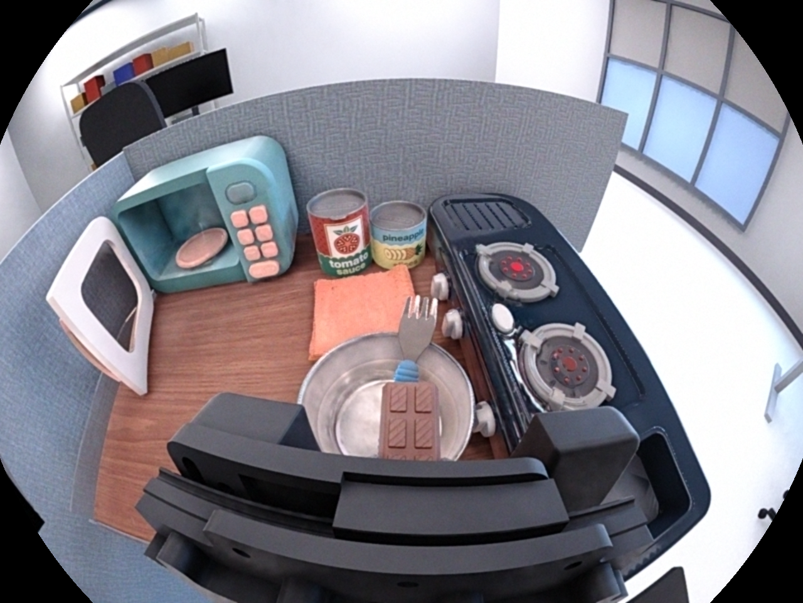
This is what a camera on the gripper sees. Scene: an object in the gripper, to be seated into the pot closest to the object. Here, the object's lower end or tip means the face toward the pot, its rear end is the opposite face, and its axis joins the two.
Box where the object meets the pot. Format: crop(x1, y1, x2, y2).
crop(290, 233, 660, 603)
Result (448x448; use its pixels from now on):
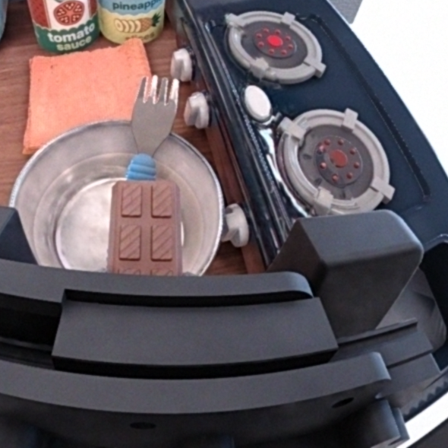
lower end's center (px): (145, 249)
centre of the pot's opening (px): (114, 206)
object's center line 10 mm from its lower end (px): (145, 243)
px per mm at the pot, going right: 1.9
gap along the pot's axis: 13.2 mm
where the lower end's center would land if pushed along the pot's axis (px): (144, 256)
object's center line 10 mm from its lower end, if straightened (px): (145, 243)

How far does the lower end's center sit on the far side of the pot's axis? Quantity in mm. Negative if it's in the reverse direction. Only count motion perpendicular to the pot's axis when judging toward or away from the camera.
-29.8

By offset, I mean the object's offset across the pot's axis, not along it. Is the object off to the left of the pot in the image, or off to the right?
It's off to the right.
